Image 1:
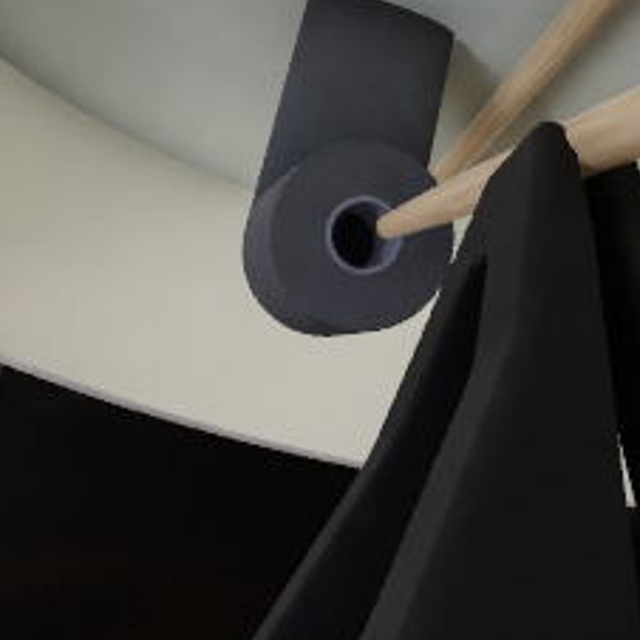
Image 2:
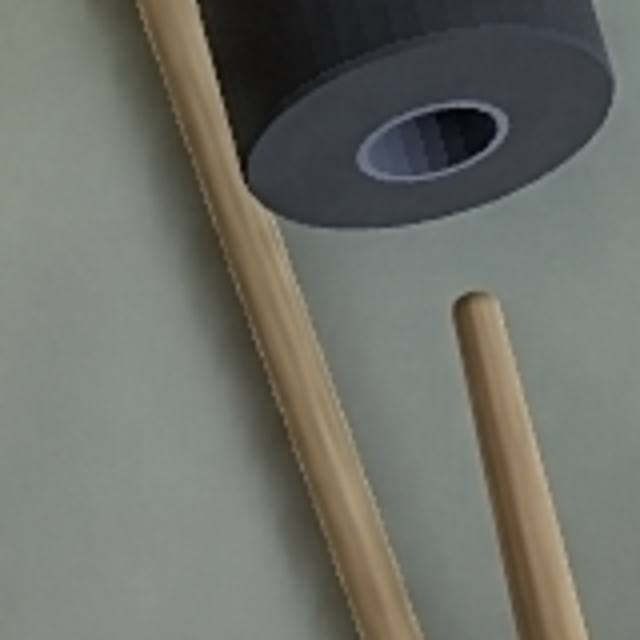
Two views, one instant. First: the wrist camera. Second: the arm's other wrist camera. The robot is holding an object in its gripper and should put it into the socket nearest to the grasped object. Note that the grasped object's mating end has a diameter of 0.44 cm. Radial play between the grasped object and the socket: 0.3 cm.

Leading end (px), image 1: (385, 228)
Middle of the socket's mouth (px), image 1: (364, 234)
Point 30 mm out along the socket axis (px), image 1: (414, 214)
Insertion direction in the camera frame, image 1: [-0.34, 0.23, 0.91]
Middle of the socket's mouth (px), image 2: (433, 143)
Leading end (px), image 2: (471, 293)
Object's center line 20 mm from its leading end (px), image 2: (531, 546)
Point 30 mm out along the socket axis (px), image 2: (538, 508)
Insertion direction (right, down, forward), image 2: [-0.27, -0.95, 0.15]
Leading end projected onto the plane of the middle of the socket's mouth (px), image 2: (429, 144)
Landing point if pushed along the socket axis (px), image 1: (366, 235)

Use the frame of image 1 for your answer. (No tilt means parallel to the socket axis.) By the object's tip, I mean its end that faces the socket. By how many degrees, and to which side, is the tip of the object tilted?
4° to the left

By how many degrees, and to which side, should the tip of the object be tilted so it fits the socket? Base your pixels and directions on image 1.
4° to the right

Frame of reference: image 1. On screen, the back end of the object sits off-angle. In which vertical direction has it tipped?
Up

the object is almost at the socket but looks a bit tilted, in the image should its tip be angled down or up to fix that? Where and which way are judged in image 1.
its tip should be angled up.
